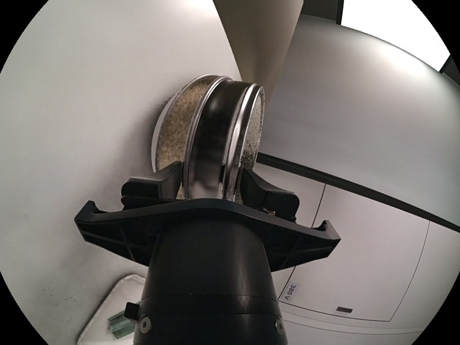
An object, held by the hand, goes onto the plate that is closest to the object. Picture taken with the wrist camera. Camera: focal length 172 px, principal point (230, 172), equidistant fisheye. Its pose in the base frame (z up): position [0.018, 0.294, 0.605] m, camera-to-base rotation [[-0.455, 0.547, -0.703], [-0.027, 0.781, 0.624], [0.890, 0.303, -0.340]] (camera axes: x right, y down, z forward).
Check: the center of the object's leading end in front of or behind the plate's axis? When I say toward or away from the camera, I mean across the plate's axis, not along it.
In front
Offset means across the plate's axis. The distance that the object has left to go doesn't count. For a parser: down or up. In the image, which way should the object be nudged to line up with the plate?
up
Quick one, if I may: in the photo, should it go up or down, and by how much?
Up, 4.4 mm
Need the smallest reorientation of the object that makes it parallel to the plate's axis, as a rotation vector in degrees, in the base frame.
[1, 10, 0]
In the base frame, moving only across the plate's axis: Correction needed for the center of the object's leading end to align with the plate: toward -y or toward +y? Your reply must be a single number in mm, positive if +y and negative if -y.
2.7
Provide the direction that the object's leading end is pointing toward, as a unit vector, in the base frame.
[0.18, -0.02, -0.98]
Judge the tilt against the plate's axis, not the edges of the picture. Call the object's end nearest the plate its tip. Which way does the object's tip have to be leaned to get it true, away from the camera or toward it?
Away
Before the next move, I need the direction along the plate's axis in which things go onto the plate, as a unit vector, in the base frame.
[0.00, 0.00, -1.00]
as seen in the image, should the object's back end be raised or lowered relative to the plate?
it should be lowered.
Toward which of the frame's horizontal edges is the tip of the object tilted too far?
Toward the bottom edge
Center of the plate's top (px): (209, 145)
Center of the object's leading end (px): (217, 150)
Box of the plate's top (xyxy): [156, 73, 239, 211]
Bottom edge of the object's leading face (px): (204, 219)
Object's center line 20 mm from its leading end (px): (231, 153)
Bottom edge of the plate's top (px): (192, 210)
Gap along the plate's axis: 21.0 mm
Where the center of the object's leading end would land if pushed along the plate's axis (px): (205, 147)
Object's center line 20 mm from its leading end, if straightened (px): (230, 154)
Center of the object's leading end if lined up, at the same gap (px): (221, 149)
